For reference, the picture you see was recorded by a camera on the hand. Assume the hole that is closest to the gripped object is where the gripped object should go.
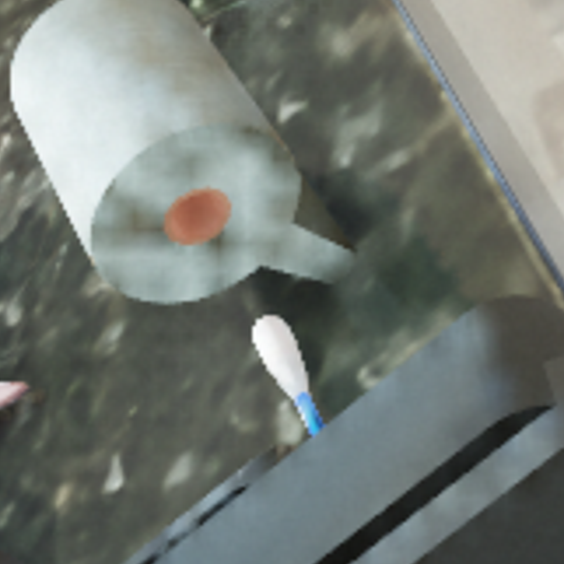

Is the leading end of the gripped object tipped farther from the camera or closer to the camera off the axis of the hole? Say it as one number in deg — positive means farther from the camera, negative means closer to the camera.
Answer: -1

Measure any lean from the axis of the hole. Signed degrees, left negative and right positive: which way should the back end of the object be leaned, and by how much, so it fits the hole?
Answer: +4°

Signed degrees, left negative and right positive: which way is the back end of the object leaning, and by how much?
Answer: -4°

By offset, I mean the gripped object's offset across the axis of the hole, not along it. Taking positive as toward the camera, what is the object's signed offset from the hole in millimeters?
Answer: +1.7 mm

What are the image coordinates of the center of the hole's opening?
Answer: (197, 216)

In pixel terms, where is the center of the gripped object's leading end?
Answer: (264, 321)

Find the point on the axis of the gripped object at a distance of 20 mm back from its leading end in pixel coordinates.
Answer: (310, 414)

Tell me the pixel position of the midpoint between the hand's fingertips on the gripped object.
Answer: (349, 511)

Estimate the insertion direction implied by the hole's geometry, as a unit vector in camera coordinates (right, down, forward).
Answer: [-0.44, -0.59, 0.68]

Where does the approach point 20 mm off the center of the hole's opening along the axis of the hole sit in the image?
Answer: (241, 290)

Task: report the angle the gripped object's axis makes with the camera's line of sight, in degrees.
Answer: 49 deg

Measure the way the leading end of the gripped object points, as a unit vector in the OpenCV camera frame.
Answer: [-0.39, -0.63, 0.67]

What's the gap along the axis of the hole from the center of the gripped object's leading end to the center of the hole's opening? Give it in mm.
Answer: 29.7 mm

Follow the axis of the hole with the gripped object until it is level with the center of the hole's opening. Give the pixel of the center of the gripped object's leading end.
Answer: (196, 208)

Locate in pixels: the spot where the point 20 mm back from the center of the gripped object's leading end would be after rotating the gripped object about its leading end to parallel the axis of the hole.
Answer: (317, 409)
